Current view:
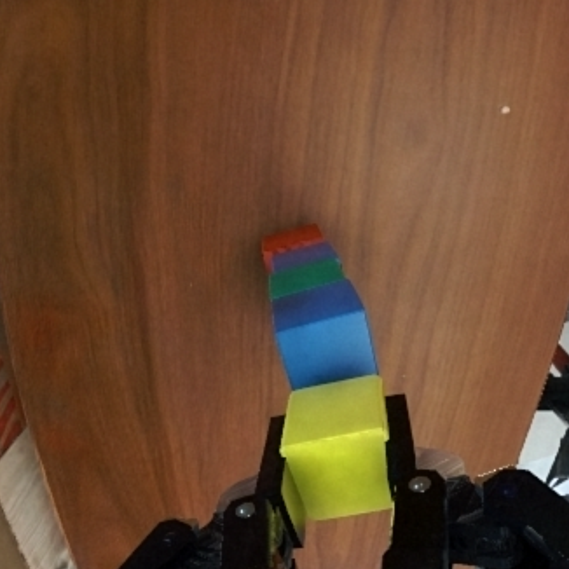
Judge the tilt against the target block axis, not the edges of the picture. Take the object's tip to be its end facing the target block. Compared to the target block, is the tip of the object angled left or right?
Right.
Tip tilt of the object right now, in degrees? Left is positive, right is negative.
-10°
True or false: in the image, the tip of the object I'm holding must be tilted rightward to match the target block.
False
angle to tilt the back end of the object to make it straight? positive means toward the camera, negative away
-3°
